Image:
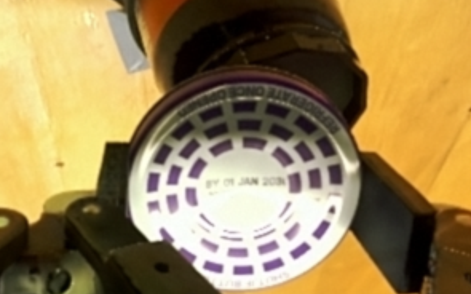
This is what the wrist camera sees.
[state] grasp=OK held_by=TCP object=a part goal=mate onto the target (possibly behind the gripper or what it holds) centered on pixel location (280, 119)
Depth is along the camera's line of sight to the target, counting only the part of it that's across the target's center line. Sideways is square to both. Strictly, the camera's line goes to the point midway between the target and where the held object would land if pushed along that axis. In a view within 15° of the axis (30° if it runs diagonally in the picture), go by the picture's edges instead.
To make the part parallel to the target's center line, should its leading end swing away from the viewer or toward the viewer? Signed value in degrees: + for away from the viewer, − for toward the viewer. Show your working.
If it were straight, the part would be seen about 55° from end-on
It's seen about 28° from end-on
Its back end leans 55 - 28 = 27° toward the viewer, so its leading end points away from the viewer
Answer: -27
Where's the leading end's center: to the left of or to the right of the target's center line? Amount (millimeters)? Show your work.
Leading end at (238, 177), target at (280, 119)
Gap along the axis ≈ 23.9 mm
Pushed straight on, it lands at (216, 118)
Its miss has a component of 58.6 px to the left
Scale that way ≈ 3.18 px/mm
Offset = 58.6 / 3.18 = 18.4 mm
Answer: 18.4 mm left
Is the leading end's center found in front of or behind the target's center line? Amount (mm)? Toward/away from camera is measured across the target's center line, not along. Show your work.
Leading end at (238, 177), target at (280, 119)
Gap along the axis ≈ 23.9 mm
Pushed straight on, it lands at (216, 118)
Its miss has a component of 25.7 px toward the viewer
Scale that way ≈ 2.02 px/mm
Offset = 25.7 / 2.02 = 12.7 mm
Answer: 12.7 mm in front
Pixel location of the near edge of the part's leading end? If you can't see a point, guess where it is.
(191, 77)
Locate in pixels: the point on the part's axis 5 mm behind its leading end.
(241, 185)
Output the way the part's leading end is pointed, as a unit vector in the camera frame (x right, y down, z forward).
[0.00, -0.34, 0.94]
